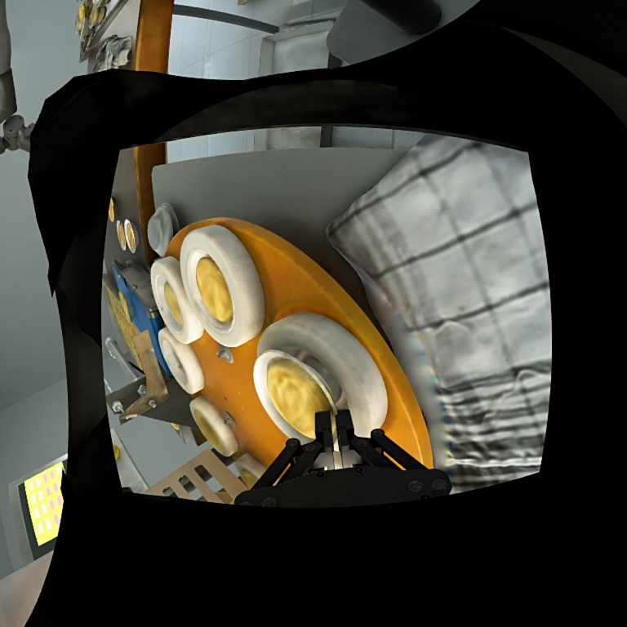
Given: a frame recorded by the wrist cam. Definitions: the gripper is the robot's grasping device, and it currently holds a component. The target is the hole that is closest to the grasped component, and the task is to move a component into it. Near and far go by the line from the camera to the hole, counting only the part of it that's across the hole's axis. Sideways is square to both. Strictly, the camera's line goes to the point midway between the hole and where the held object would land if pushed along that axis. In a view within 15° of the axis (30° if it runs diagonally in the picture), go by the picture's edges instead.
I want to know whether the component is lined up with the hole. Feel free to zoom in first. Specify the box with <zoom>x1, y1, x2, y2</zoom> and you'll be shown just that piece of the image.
<zoom>210, 300, 380, 470</zoom>
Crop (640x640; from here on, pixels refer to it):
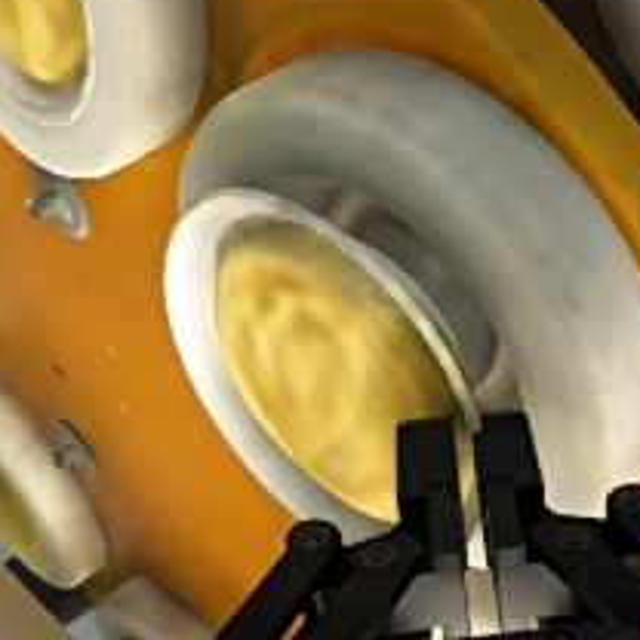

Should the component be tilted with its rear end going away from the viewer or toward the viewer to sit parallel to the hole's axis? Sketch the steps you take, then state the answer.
Leading end at (367, 349)
10 mm back along its center line: (328, 378)
If it were straight, that would be at (327, 379)
The difference has a component of 1.0 px toward the viewer
At about 2.86 px/mm, that's 1.0 / 2.86 = 0.3 mm
Its rear end leans asin(0.3 / 10) = 2° that way, so its leading end points away from the viewer
Answer: Away

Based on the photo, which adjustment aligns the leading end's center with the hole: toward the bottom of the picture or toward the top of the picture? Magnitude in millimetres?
Down, 0.5 mm

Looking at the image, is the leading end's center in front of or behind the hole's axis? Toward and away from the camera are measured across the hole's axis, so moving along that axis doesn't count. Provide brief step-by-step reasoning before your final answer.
Leading end at (367, 349), hole at (367, 353)
Gap along the axis ≈ 2.4 mm
Pushed straight in, it lands at (376, 342)
Its miss has a component of 13.8 px toward the viewer
Scale that way ≈ 2.97 px/mm
Offset = 13.8 / 2.97 = 4.6 mm
Answer: In front

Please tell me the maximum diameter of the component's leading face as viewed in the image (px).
278 px

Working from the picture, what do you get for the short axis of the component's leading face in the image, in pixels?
156 px

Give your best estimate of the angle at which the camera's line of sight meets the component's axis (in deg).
56°

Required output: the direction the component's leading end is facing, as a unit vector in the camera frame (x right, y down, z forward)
[0.65, -0.34, 0.68]
